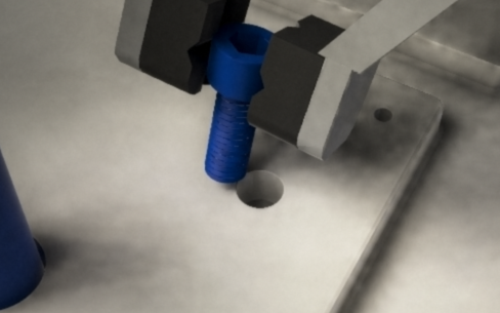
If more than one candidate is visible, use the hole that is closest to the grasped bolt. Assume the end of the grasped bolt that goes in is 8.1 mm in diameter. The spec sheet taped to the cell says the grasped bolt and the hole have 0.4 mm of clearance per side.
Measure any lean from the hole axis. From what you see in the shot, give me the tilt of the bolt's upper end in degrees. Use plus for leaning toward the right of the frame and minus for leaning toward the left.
10°

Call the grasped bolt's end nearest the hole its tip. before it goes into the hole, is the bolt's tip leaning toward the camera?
yes

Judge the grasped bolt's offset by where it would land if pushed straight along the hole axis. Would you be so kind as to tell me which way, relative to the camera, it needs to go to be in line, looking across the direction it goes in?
Toward the camera

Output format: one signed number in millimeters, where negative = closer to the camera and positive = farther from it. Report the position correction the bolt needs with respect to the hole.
-3.2

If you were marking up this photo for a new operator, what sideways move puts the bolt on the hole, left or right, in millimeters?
Right, 6.5 mm

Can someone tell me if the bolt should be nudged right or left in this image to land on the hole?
It should be nudged right.
